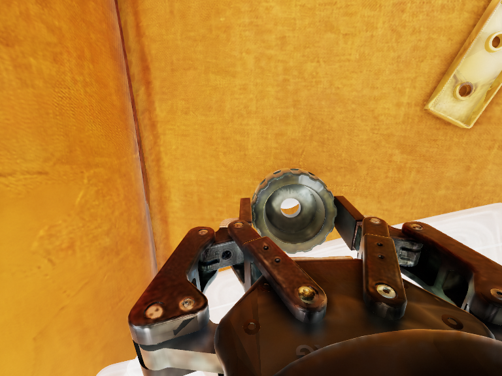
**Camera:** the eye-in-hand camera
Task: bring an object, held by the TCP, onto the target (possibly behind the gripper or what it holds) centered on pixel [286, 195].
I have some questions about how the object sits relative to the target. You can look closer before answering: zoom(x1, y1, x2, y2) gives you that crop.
zoom(230, 140, 360, 270)
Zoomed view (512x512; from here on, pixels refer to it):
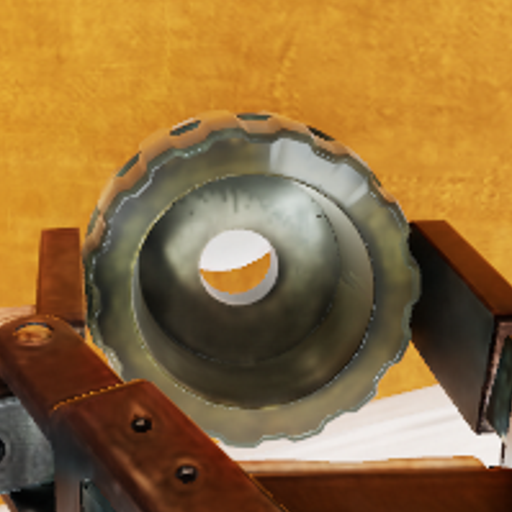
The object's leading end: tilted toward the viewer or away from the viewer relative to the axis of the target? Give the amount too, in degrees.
away, 10 degrees
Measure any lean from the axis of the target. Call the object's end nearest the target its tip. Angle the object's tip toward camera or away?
toward
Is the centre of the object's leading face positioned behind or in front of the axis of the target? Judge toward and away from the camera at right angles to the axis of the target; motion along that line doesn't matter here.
behind
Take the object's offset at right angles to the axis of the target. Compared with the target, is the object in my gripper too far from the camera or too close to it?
It's too far from the camera.
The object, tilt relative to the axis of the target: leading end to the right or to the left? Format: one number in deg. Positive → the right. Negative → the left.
-3
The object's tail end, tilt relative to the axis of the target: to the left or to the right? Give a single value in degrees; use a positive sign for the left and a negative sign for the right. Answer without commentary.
-3
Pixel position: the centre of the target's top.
(222, 219)
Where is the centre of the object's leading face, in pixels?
(233, 256)
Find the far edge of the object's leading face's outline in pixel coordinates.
(271, 394)
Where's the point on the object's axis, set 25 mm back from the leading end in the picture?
(248, 287)
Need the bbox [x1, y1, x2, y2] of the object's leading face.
[84, 109, 383, 398]
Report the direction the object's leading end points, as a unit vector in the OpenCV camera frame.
[0.06, -0.14, 0.99]
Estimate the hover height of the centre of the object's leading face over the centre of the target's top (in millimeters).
12.2 mm
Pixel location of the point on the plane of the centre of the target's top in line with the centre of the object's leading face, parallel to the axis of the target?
(227, 234)
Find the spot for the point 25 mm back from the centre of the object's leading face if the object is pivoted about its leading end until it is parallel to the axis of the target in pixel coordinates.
(247, 311)
